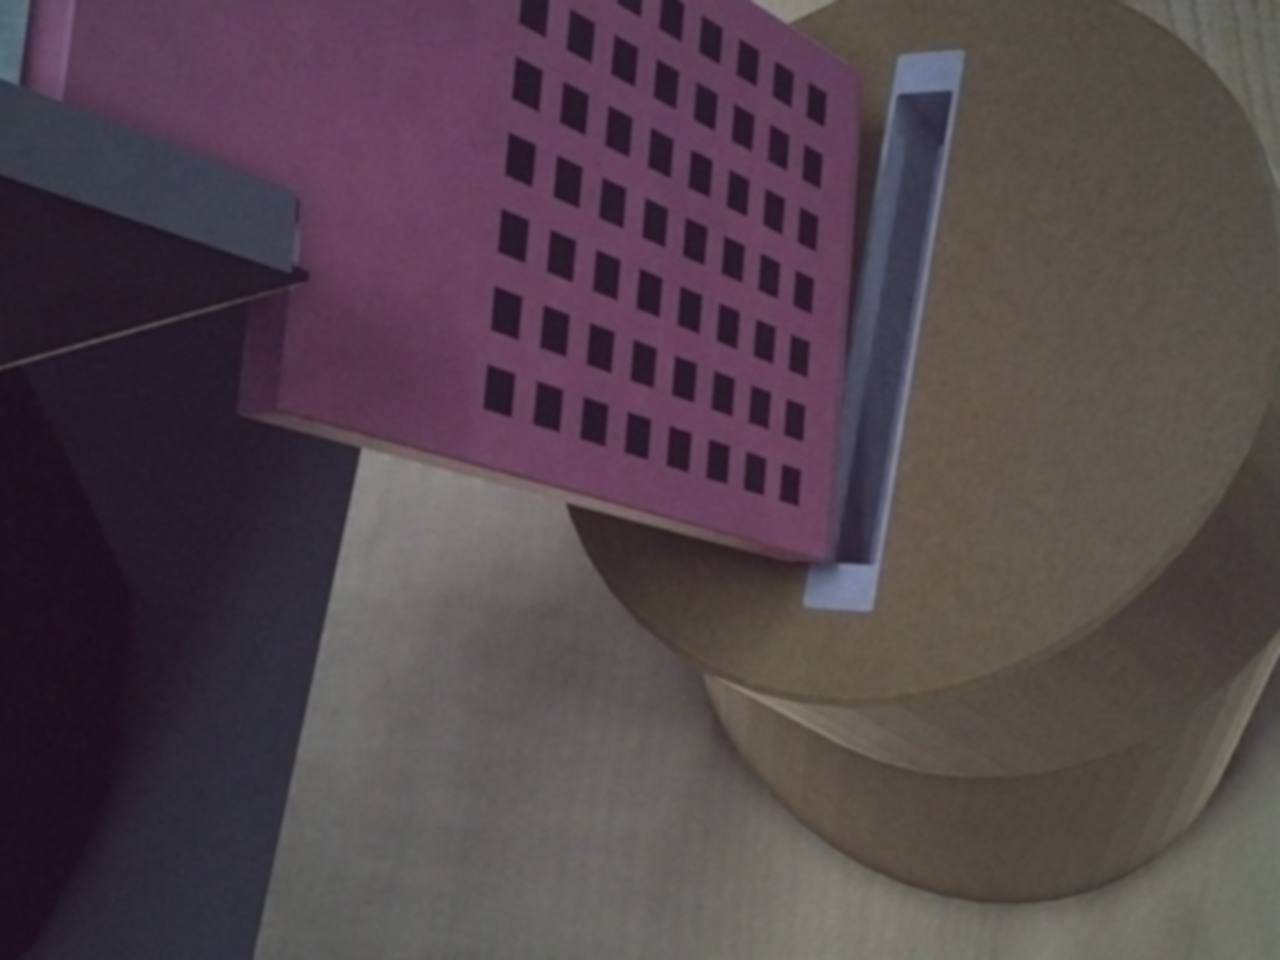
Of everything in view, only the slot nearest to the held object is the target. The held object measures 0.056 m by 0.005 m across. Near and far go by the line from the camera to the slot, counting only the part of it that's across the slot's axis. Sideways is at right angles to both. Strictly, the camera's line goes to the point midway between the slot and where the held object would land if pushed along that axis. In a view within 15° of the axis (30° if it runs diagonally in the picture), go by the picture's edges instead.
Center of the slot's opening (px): (886, 320)
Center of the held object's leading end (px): (834, 317)
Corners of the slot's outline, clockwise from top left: (897, 93), (953, 89), (874, 565), (815, 562)
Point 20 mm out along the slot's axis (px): (814, 250)
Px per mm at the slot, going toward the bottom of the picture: 8.8
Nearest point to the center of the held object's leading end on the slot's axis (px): (861, 296)
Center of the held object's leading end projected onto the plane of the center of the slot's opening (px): (859, 341)

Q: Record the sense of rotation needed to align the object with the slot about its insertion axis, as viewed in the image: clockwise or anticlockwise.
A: clockwise

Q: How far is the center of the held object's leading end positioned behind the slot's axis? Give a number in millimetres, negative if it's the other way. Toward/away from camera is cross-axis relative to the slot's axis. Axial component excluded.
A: 0.6

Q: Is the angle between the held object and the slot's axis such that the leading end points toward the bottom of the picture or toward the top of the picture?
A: Up

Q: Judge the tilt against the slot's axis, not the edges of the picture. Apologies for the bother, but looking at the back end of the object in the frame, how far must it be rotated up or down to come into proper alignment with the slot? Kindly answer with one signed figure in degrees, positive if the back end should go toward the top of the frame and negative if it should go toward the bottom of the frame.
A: +10°
